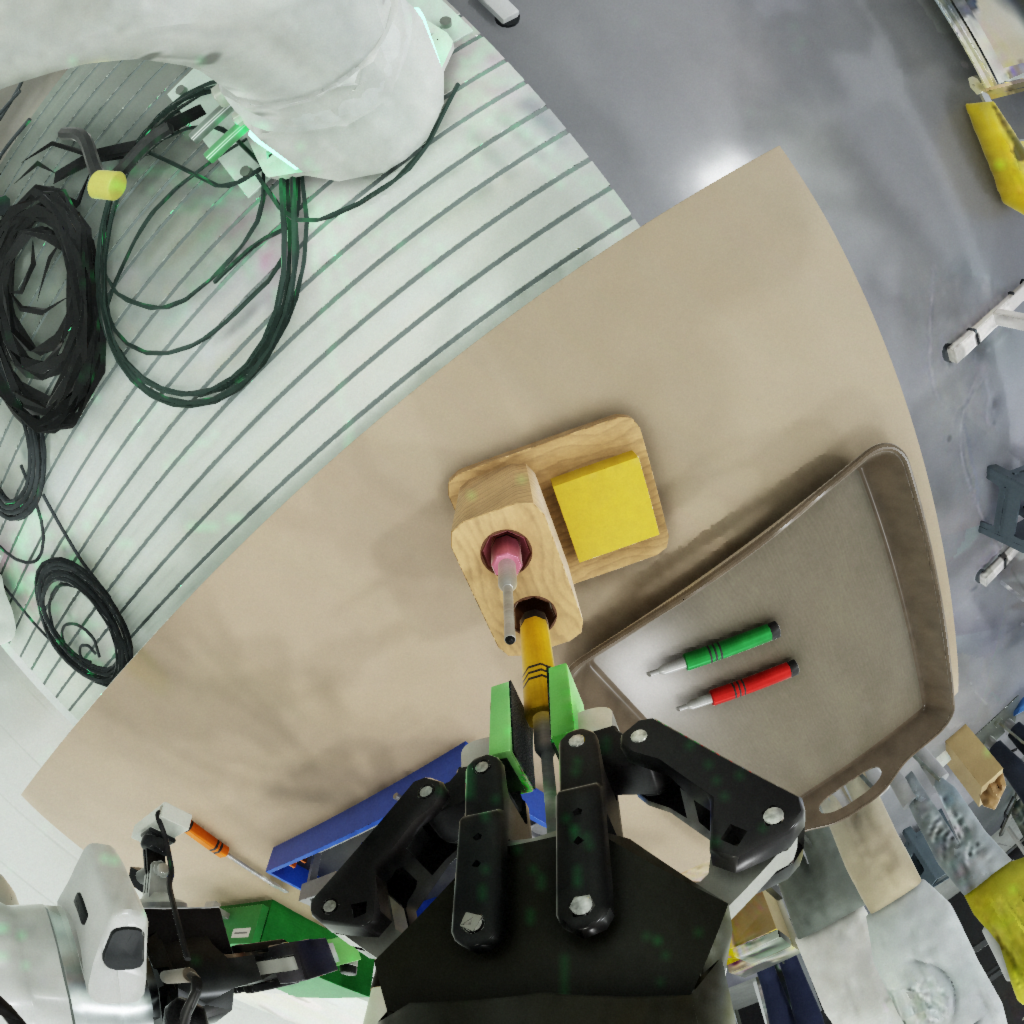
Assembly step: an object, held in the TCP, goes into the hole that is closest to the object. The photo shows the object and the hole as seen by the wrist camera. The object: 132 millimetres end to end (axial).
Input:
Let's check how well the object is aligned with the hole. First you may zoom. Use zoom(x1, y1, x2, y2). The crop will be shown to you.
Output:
zoom(480, 560, 600, 680)
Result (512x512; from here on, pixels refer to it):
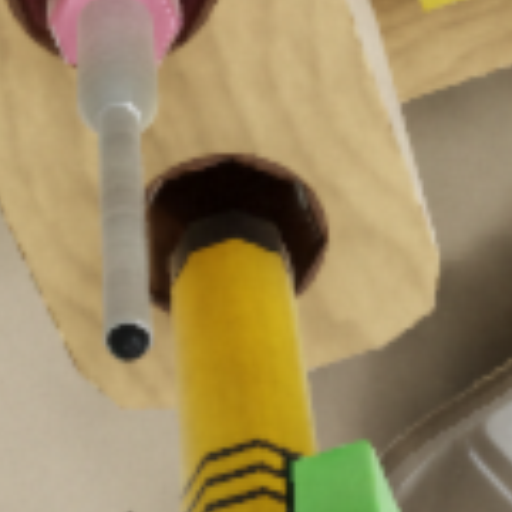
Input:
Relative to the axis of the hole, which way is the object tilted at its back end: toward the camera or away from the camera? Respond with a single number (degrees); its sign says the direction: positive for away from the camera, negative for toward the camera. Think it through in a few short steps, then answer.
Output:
Leading end at (229, 257)
30 mm back along its center line: (243, 398)
If it were straight, that would be at (248, 415)
The difference has a component of 16.2 px toward the camera
At about 7.45 px/mm, that's 16.2 / 7.45 = 2.2 mm
Its back end leans asin(2.2 / 30) = 4° that way, so its leading end points away from the camera
=> -4
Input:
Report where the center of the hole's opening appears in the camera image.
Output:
(225, 241)
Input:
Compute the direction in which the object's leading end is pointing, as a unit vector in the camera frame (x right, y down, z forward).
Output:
[-0.01, -0.31, 0.95]
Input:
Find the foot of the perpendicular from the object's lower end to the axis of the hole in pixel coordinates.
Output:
(226, 254)
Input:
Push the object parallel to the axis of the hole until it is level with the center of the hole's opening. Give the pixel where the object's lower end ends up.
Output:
(228, 244)
